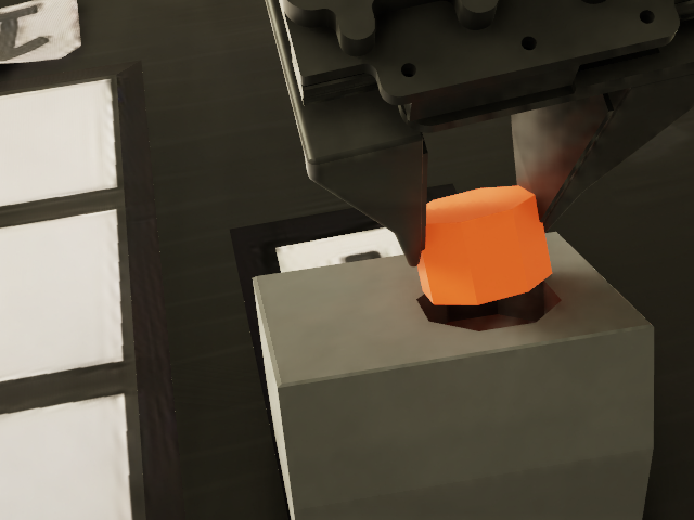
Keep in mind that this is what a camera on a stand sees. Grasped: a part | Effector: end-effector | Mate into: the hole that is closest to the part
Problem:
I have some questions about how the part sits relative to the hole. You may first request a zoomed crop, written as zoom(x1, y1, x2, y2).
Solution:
zoom(350, 150, 600, 400)
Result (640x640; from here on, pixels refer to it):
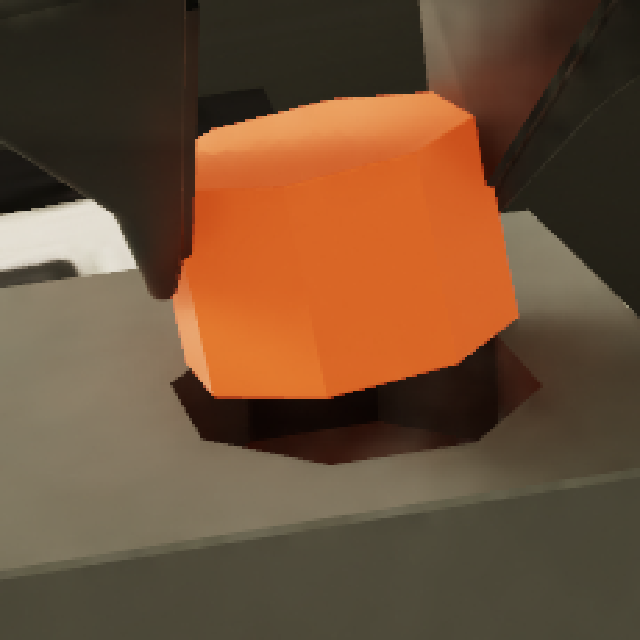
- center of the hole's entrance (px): [353, 384]
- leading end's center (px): [349, 342]
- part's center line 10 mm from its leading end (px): [329, 241]
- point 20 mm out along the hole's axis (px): [342, 185]
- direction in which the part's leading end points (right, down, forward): [0.22, 0.94, 0.25]
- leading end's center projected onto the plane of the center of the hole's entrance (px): [351, 378]
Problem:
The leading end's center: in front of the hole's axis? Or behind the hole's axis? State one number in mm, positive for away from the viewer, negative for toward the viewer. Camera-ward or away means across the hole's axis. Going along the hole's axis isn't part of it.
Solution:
1
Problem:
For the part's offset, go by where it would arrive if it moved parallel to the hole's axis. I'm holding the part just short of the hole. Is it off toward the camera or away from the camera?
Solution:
It's off away from the camera.
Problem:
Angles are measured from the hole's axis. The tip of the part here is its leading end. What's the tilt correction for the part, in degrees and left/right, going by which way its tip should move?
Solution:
8.0° left
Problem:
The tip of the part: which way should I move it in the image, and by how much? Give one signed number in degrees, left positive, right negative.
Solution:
8.0°
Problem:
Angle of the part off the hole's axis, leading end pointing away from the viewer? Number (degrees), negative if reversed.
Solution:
-5.9
